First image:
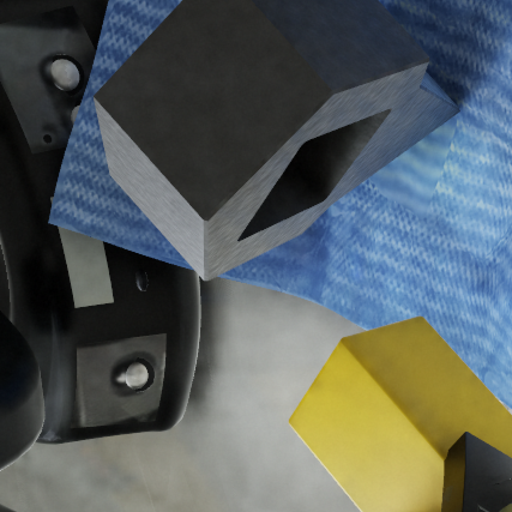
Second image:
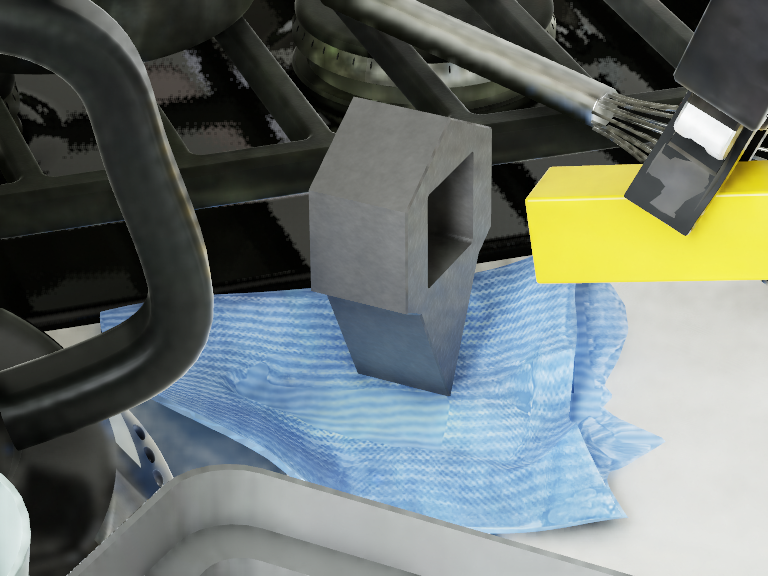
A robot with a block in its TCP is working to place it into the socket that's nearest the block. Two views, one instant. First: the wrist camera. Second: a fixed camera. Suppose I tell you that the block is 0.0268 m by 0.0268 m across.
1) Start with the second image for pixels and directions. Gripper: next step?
Swing the block's rear end 14 degrees down in the image and 2 degrees toward the camera, pivoting on its leading end. Twist it 5 degrees counterclockwise, as seen from its rear end. Move the block 5 mm down in the image and 21 mm away from the camera. Then push it straight in.
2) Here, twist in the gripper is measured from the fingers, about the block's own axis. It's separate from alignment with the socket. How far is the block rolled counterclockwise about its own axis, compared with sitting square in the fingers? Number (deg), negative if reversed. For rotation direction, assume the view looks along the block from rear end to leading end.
8
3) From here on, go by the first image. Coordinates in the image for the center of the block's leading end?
(354, 366)
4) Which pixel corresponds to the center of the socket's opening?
(315, 174)
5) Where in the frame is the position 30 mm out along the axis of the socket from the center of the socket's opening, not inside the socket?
(407, 277)
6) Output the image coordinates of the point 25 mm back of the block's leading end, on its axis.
(428, 452)
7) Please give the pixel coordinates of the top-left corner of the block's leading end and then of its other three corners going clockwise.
(340, 335), (422, 312), (366, 393), (284, 422)
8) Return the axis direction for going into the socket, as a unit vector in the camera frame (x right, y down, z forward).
[-0.67, -0.75, 0.02]
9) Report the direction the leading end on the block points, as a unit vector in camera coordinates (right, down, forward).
[-0.64, -0.72, 0.26]
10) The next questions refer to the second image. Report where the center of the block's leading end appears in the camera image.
(542, 225)
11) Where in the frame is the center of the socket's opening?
(450, 219)
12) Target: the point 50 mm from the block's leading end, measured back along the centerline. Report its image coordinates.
(709, 221)
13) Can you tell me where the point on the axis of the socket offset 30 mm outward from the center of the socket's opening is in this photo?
(541, 240)
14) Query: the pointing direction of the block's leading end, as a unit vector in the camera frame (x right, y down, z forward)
[-0.94, 0.02, 0.35]
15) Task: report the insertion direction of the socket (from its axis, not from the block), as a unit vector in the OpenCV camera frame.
[-0.90, -0.22, 0.39]
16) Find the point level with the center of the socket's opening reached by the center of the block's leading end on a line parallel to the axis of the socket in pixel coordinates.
(428, 198)
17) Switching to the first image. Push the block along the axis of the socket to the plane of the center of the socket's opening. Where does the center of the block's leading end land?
(240, 239)
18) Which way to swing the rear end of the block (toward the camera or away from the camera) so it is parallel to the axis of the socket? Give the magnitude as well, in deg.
away, 14 degrees
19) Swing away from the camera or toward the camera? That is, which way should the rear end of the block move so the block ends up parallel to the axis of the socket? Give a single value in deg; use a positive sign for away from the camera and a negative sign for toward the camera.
14
